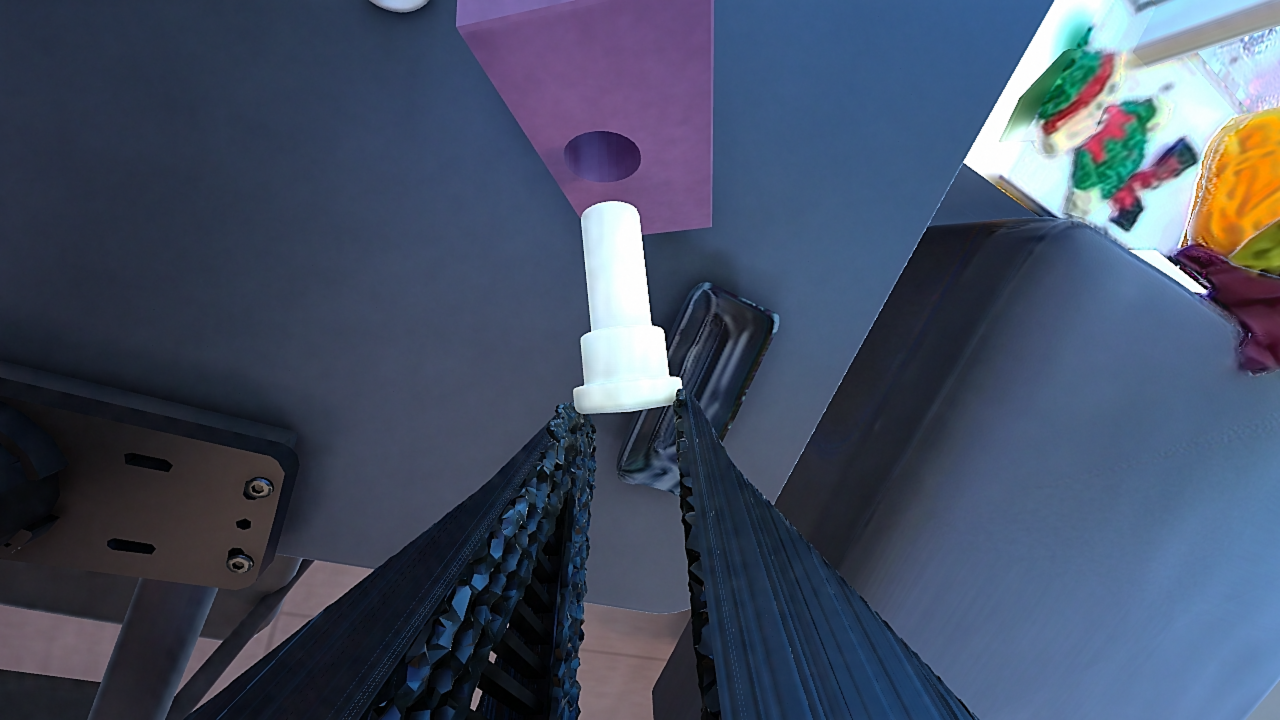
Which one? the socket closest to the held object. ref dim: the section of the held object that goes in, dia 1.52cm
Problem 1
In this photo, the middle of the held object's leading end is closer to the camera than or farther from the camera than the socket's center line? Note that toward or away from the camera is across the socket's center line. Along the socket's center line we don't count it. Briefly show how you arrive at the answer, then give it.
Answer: Leading end at [609, 214], socket at [602, 159]
Gap along the axis ≈ 17.5 mm
Pushed straight in, it lands at [608, 154]
Its miss has a component of 5.3 px closer to the camera
Scale that way ≈ 2.48 px/mm
Offset = 5.3 / 2.48 = 2.1 mm
Final answer: closer
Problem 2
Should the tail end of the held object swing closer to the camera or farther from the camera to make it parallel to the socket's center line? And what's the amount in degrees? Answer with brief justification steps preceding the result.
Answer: If it were straight, the held object would be seen about 61° from end-on
It's seen about 62° from end-on
Its tail end leans 62 - 61 = 1° farther from the camera, so its leading end points closer to the camera
Final answer: closer, 1°
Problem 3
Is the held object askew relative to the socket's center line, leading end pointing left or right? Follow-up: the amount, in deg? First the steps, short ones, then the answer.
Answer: Leading end at [609, 214]
50 mm back along its center line: [629, 406]
If it were straight, that would be at [613, 407]
The difference has a component of 16.3 px right
At about 4.1 px/mm, that's 16.3 / 4.1 = 4.0 mm
Its tail end leans asin(4.0 / 50) = 5° that way, so its leading end points left
Final answer: left, 5°
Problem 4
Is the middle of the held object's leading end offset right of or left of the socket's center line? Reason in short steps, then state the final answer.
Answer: Leading end at [609, 214], socket at [602, 159]
Gap along the axis ≈ 17.5 mm
Pushed straight in, it lands at [608, 154]
Its miss has a component of 6.2 px right
Scale that way ≈ 3.7 px/mm
Offset = 6.2 / 3.7 = 1.7 mm
Final answer: right
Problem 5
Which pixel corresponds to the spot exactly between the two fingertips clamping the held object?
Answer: [631, 414]
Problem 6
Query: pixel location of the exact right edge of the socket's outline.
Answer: [641, 160]
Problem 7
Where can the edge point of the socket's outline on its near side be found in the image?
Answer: [601, 130]
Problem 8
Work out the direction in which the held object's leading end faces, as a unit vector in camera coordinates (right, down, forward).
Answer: [-0.11, -0.99, 0.12]
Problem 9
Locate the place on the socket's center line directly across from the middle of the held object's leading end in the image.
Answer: [603, 218]
